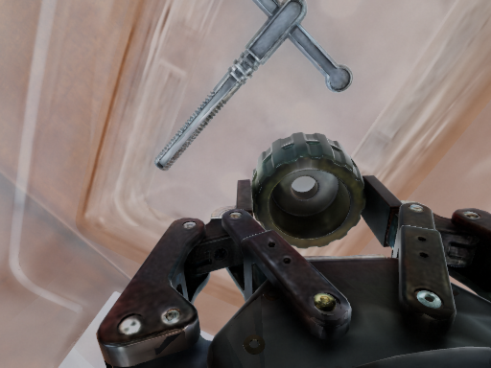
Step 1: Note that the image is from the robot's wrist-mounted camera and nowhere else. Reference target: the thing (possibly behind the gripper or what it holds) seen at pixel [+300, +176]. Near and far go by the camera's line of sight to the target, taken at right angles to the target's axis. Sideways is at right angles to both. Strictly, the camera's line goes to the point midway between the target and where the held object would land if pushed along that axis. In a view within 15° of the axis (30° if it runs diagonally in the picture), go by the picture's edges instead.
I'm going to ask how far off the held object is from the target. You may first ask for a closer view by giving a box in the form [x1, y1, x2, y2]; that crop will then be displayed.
[230, 100, 390, 260]
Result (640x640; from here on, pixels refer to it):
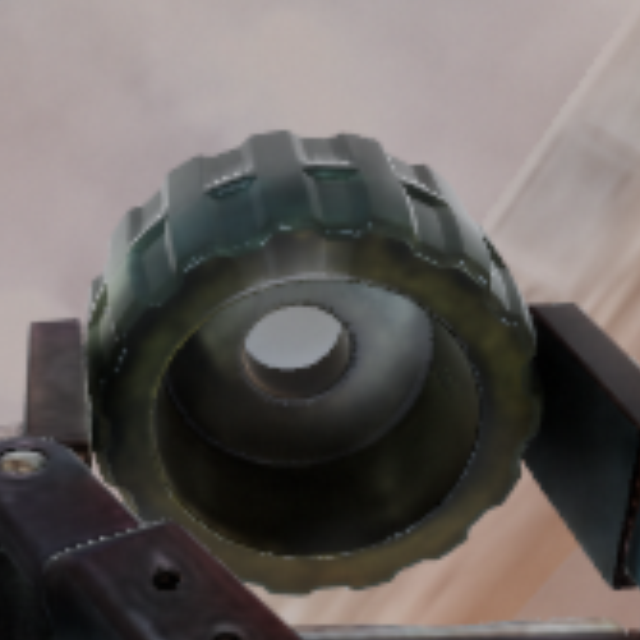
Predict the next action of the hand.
Swing the held object's tail end 2 degrees right and 5 degrees towards the camera, pivoting on its leading end. Then slide it straight on.
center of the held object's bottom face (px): (289, 322)
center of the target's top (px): (282, 307)
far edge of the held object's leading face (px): (342, 481)
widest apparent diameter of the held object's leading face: 412 px
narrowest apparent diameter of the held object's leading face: 359 px
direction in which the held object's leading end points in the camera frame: [0.06, -0.47, 0.88]
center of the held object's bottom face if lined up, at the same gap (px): (287, 323)
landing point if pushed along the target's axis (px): (284, 306)
